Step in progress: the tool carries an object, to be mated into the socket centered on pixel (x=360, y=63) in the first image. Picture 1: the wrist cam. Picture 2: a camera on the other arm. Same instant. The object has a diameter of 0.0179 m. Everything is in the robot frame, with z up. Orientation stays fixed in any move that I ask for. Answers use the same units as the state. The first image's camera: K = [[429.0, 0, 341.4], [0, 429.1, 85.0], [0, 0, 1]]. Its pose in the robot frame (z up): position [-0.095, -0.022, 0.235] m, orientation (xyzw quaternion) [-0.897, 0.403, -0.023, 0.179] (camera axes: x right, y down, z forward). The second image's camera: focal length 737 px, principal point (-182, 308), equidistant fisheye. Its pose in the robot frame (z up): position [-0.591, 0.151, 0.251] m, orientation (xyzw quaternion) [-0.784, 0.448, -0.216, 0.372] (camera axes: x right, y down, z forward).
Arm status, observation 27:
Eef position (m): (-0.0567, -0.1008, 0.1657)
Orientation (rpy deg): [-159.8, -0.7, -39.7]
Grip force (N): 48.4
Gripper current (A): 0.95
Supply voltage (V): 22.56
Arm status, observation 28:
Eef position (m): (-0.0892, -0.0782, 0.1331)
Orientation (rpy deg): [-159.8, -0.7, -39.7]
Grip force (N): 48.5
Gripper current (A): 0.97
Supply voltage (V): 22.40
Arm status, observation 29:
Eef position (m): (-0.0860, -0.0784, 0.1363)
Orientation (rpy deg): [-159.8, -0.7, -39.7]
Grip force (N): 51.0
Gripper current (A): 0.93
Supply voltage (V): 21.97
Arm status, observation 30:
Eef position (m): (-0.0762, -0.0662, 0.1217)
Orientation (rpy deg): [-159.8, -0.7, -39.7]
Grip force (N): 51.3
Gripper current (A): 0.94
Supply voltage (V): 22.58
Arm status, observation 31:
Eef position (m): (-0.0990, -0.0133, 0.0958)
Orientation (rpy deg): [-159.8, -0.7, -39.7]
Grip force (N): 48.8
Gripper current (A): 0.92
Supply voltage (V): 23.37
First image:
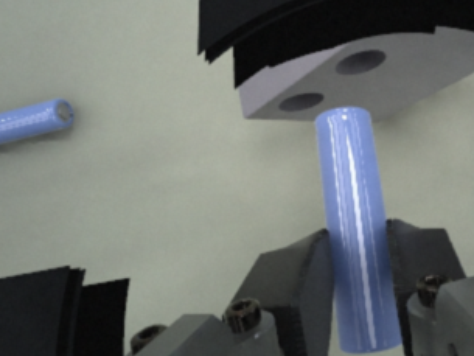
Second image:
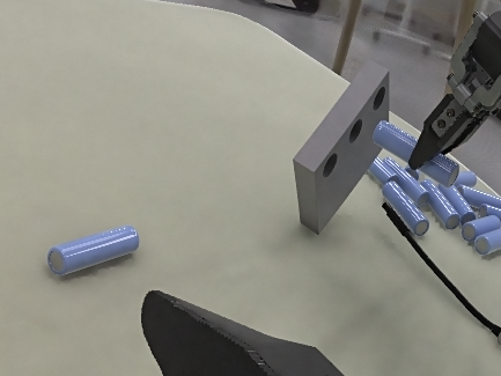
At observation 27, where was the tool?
(-0.0567, -0.1008, 0.1657)

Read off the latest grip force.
48.8 N

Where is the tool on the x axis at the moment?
-0.0990 m
